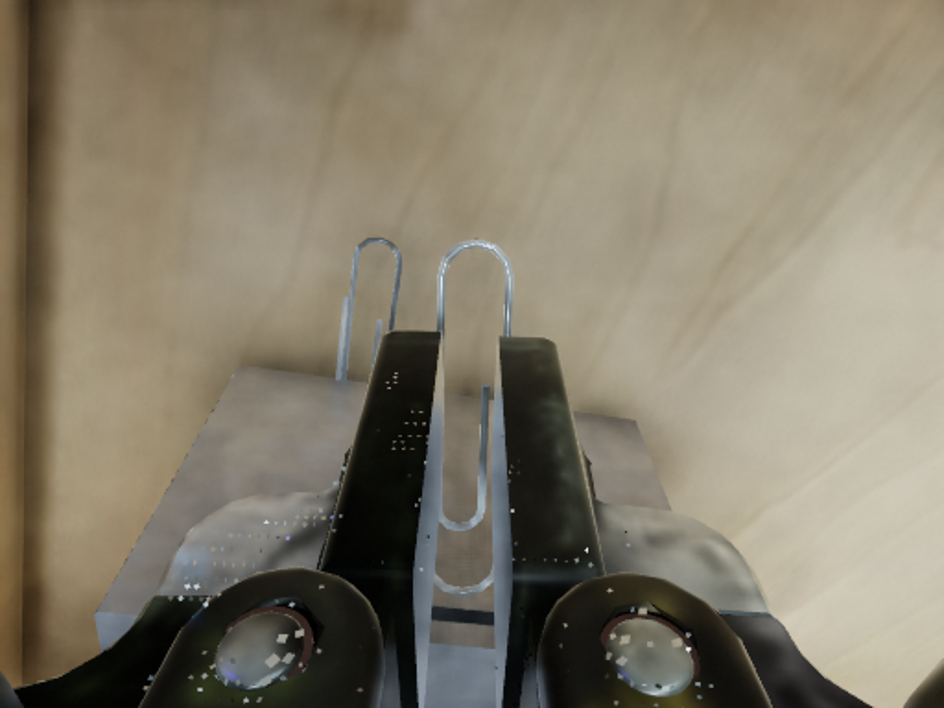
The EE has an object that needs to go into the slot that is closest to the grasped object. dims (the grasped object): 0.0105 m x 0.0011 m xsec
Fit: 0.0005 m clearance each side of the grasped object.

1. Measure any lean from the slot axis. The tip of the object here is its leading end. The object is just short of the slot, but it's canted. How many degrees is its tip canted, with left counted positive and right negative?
-11°
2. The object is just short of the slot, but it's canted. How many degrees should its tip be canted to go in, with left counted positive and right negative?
+11°
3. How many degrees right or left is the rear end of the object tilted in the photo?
11° left.
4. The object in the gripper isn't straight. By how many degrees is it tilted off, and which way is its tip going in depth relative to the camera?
12°, tip toward the camera
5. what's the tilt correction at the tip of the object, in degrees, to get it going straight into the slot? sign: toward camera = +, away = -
-12°
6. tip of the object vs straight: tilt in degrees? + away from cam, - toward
-12°
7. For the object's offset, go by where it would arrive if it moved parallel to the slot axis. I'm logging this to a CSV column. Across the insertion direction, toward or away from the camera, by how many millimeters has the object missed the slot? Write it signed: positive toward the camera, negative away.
-2.2
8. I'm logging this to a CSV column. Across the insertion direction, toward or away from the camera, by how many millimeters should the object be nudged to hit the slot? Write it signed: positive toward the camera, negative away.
2.2
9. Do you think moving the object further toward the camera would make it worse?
No
